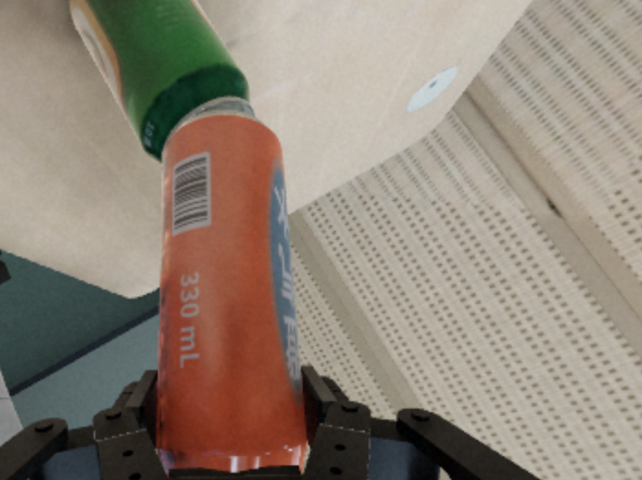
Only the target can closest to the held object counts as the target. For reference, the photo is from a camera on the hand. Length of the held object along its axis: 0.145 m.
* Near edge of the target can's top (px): (192, 115)
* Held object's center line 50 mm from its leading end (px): (225, 242)
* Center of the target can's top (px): (210, 144)
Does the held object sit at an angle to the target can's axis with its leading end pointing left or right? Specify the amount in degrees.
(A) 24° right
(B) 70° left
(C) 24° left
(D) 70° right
A
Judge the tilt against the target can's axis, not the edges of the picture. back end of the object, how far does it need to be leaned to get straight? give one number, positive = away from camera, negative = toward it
+13°
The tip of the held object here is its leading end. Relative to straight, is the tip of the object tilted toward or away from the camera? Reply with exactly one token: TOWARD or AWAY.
AWAY
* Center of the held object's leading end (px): (222, 147)
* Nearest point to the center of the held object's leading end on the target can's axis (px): (223, 165)
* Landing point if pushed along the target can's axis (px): (208, 123)
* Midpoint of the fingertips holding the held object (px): (229, 391)
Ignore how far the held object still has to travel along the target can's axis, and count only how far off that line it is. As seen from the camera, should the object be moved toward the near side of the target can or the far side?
far
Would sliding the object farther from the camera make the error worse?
No
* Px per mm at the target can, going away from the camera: 1.0
